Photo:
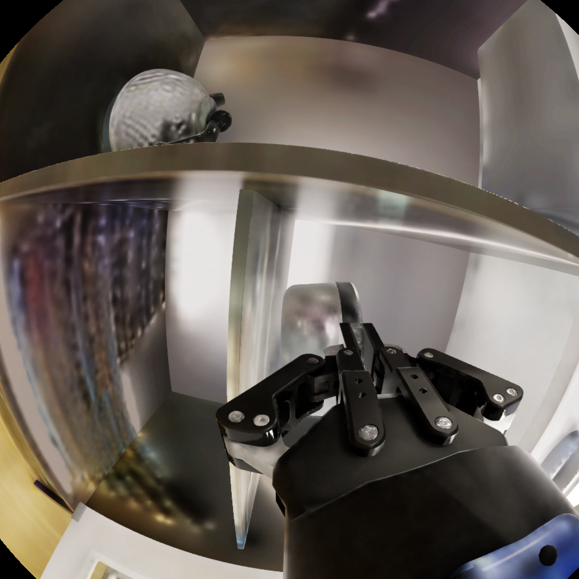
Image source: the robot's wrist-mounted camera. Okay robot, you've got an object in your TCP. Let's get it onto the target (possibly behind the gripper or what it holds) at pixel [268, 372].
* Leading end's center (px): (285, 349)
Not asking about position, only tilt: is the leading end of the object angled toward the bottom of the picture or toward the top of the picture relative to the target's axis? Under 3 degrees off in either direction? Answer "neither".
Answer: Down
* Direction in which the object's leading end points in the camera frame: [-1.00, 0.01, 0.01]
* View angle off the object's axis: 86 degrees
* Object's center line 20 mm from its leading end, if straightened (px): (306, 352)
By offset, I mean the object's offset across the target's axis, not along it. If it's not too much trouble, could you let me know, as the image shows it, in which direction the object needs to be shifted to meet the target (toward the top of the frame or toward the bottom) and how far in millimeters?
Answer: Toward the bottom of the frame, 23.3 mm
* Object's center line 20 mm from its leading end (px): (307, 349)
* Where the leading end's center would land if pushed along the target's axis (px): (270, 347)
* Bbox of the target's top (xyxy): [243, 187, 295, 550]
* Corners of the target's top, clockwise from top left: (253, 187), (295, 219), (273, 412), (243, 550)
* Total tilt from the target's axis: 8 degrees
